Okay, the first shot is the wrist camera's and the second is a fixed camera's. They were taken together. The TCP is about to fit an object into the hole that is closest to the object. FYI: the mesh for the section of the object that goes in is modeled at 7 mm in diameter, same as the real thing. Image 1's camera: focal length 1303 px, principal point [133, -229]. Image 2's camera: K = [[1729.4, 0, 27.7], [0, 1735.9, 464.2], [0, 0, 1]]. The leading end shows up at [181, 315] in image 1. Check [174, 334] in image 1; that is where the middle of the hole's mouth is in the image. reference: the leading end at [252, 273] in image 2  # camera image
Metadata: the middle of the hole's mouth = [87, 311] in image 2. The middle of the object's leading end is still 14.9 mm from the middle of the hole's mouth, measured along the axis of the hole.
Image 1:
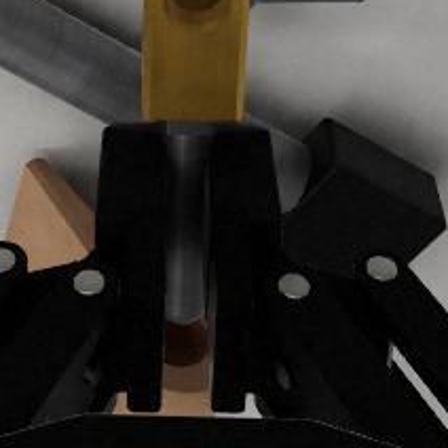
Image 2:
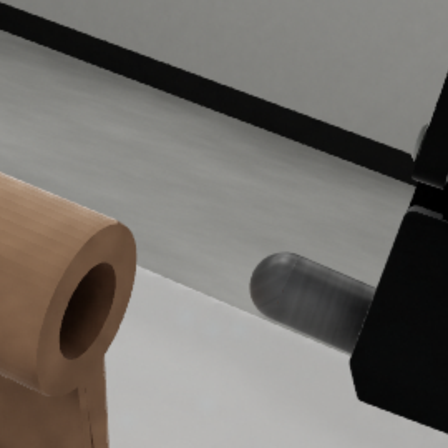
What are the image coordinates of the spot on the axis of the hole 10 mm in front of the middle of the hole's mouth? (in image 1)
[191, 288]

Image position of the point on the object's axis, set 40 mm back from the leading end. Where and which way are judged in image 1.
[190, 70]

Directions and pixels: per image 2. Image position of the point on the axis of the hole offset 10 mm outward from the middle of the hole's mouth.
[169, 347]

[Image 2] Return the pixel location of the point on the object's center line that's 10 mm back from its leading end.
[344, 312]

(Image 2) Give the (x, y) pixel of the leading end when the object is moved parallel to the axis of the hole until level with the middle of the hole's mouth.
[127, 221]

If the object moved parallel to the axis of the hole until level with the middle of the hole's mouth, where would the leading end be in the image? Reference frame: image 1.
[154, 387]

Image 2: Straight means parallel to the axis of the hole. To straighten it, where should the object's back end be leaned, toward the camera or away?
It should be leaned toward the camera.

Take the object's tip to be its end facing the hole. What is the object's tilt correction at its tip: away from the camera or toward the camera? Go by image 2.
The tip needs 14° away from the camera.
